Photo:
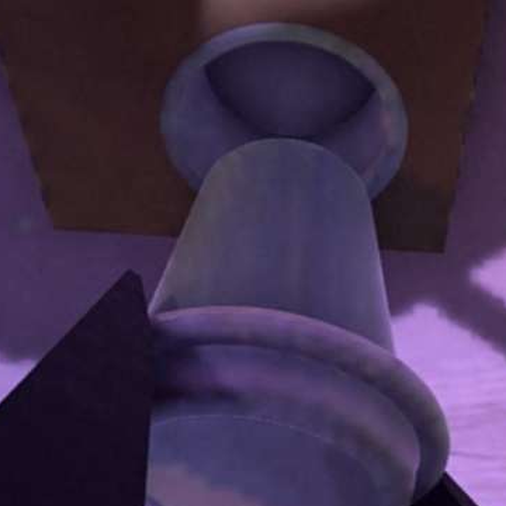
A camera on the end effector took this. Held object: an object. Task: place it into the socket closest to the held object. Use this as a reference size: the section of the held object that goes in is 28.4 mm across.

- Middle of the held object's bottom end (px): (285, 199)
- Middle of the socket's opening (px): (280, 135)
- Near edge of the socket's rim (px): (292, 40)
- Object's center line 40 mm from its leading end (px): (251, 470)
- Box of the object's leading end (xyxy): [204, 133, 368, 256]
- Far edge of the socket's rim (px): (271, 213)
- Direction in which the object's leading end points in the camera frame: [0.15, -0.59, 0.80]
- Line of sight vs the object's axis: 42°
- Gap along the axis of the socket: 4 mm
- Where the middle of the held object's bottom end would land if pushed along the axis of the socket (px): (287, 182)
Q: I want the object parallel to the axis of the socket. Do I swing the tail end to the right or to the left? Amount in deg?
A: 0°
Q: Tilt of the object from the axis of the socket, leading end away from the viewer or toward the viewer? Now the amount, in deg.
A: Toward, 1°
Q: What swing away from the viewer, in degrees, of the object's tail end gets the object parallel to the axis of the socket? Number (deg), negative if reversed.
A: -1
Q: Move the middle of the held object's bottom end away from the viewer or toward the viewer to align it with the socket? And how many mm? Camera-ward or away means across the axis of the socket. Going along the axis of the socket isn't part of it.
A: Toward, 9 mm
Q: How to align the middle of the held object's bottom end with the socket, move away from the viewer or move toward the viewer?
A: Toward
